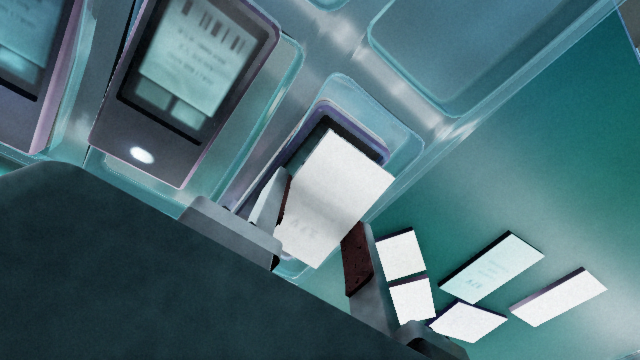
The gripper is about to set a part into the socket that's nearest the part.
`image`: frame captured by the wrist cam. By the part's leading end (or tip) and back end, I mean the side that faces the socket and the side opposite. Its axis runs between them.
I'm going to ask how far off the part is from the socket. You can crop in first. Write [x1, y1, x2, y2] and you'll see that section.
[200, 50, 460, 310]
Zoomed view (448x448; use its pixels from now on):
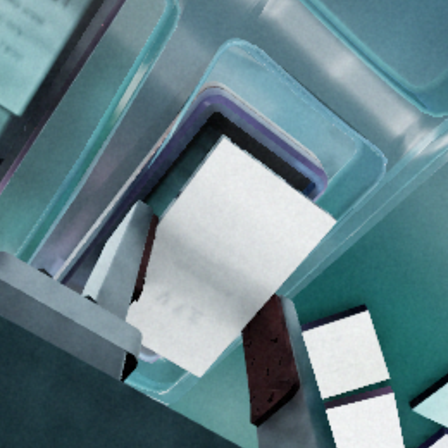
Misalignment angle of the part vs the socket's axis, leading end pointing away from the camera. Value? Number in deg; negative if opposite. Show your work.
If it were straight, the part would be seen about 37° from end-on
It's seen about 26° from end-on
Its back end leans 37 - 26 = 11° toward the camera, so its leading end points away from the camera
=> 11
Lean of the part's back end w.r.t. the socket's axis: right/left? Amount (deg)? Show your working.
Leading end at (209, 262)
10 mm back along its center line: (212, 277)
If it were straight, that would be at (212, 283)
The difference has a component of 0.7 px right
At about 3.48 px/mm, that's 0.7 / 3.48 = 0.2 mm
Its back end leans asin(0.2 / 10) = 1° that way, so its leading end points left
=> 1° right
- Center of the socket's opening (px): (202, 224)
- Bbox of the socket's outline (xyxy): [93, 108, 319, 313]
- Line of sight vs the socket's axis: 33°
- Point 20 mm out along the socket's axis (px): (205, 259)
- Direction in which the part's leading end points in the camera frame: [-0.06, -0.36, 0.93]
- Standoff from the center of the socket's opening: 21.6 mm
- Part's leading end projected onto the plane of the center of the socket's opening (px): (206, 224)
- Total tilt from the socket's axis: 11°
